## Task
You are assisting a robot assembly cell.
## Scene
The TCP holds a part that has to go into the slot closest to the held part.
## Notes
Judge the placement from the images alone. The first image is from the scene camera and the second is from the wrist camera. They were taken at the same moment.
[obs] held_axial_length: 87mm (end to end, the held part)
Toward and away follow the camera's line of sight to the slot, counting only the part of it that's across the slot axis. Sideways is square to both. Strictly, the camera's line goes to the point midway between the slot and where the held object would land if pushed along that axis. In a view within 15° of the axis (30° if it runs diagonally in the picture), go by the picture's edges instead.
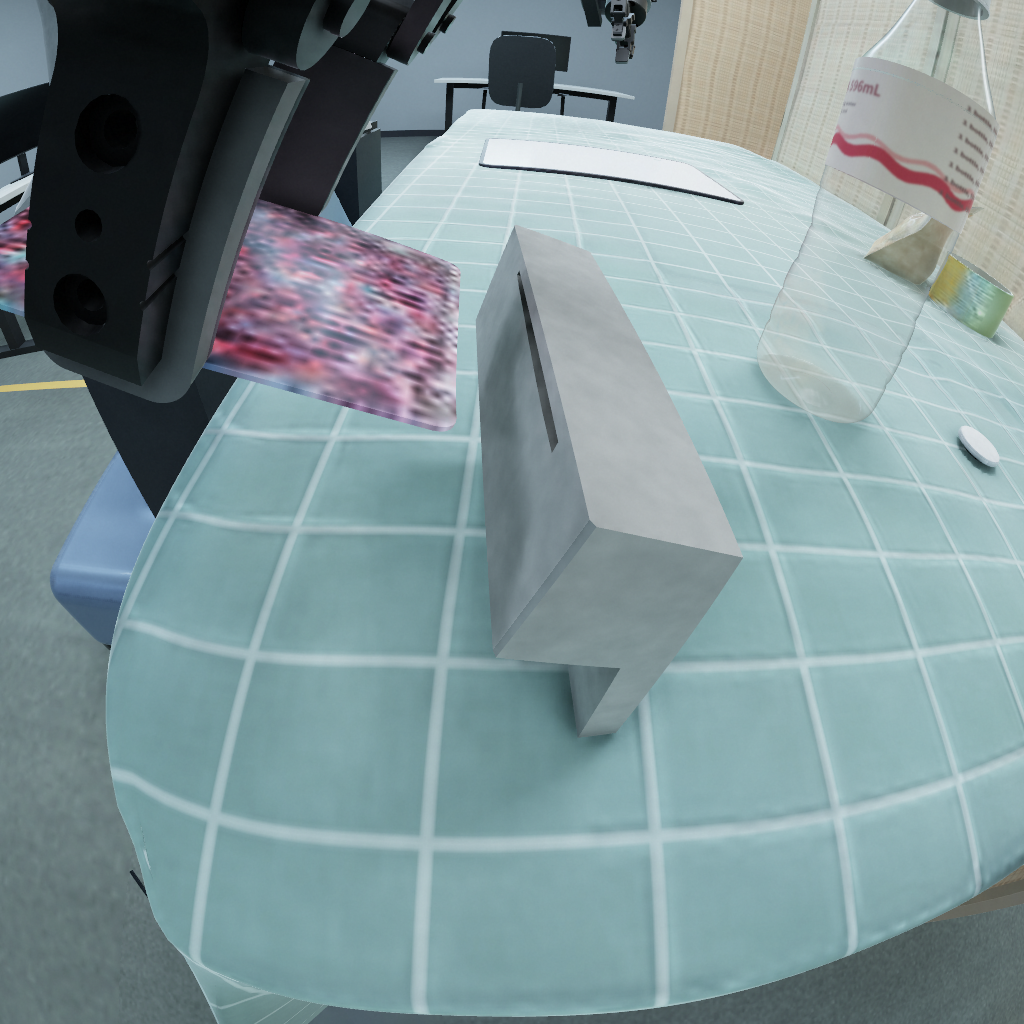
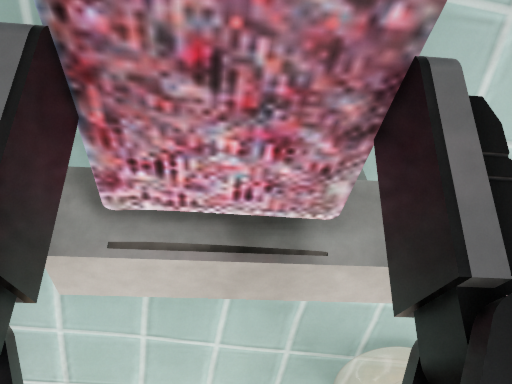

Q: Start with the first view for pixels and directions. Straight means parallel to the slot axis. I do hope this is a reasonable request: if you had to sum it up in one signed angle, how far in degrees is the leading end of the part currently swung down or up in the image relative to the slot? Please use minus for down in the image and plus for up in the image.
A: -5°

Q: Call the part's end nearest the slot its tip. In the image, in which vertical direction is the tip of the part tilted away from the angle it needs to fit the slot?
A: Down

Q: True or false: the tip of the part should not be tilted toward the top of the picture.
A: False

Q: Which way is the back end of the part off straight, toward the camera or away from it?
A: Toward the camera, by 2°.

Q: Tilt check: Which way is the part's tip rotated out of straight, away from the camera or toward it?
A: The tip is rotated 2° away from the camera.

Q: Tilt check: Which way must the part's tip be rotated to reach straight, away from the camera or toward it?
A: The tip must be rotated 2° toward the camera.

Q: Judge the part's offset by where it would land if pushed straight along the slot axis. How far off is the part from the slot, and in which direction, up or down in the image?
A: 2.3 mm down

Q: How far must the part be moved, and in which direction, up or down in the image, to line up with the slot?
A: 2.3 mm up

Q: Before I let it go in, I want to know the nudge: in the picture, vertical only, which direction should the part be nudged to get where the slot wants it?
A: Up

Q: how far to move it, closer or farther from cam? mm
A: closer, 1.6 mm

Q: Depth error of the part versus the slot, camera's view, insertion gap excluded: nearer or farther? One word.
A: farther
